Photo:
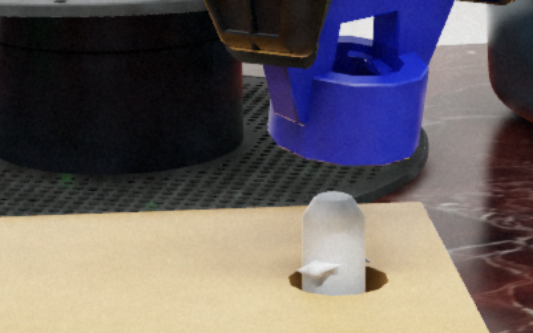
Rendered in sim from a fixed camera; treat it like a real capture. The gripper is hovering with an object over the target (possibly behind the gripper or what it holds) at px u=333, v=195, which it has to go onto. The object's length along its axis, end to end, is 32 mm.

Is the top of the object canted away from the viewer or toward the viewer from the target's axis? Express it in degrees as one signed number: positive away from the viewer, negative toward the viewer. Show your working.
If it were straight, the object would be seen about 75° from end-on
It's seen about 69° from end-on
Its top leans 75 - 69 = 6° toward the viewer, so its bottom points away from the viewer
Answer: -6
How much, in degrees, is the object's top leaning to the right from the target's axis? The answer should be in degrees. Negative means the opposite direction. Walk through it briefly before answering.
Bottom at (342, 140)
10 mm back along its center line: (350, 74)
If it were straight, that would be at (342, 71)
The difference has a component of 8.0 px to the right
At about 7.11 px/mm, that's 8.0 / 7.11 = 1.1 mm
Its top leans asin(1.1 / 10) = 6° that way, so its bottom points to the left
Answer: 6
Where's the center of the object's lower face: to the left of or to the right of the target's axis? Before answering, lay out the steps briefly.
Bottom at (342, 140), target at (333, 195)
Gap along the axis ≈ 8.6 mm
Pushed straight on, it lands at (342, 198)
Its miss has a component of 9.4 px to the right
Scale that way ≈ 6.93 px/mm
Offset = 9.4 / 6.93 = 1.4 mm
Answer: right
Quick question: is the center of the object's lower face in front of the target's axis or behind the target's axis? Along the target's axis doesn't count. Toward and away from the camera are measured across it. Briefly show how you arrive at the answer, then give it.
Bottom at (342, 140), target at (333, 195)
Gap along the axis ≈ 8.6 mm
Pushed straight on, it lands at (342, 198)
Its miss has a component of 2.3 px toward the viewer
Scale that way ≈ 1.97 px/mm
Offset = 2.3 / 1.97 = 1.2 mm
Answer: in front
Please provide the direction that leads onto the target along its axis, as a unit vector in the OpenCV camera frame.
[0.02, 0.94, 0.34]
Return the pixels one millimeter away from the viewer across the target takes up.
2.0
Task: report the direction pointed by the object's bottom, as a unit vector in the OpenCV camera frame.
[-0.08, 0.90, 0.43]
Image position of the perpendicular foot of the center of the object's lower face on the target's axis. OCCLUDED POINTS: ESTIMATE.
(333, 138)
